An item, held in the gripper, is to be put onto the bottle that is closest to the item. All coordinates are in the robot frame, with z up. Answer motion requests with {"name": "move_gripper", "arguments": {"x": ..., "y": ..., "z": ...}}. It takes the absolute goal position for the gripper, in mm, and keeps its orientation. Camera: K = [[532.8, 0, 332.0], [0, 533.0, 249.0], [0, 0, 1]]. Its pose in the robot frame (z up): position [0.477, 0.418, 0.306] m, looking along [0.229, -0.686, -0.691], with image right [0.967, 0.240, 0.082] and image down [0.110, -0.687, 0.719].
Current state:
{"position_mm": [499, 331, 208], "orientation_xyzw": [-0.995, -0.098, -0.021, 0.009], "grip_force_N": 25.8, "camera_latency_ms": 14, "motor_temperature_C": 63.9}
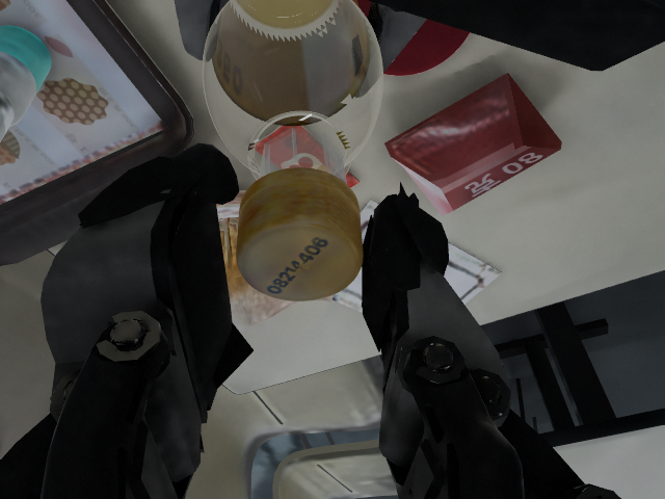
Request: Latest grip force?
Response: 25.8 N
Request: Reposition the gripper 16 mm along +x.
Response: {"name": "move_gripper", "arguments": {"x": 515, "y": 331, "z": 208}}
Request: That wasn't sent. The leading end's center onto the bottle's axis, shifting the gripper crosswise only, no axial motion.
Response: {"name": "move_gripper", "arguments": {"x": 501, "y": 326, "z": 208}}
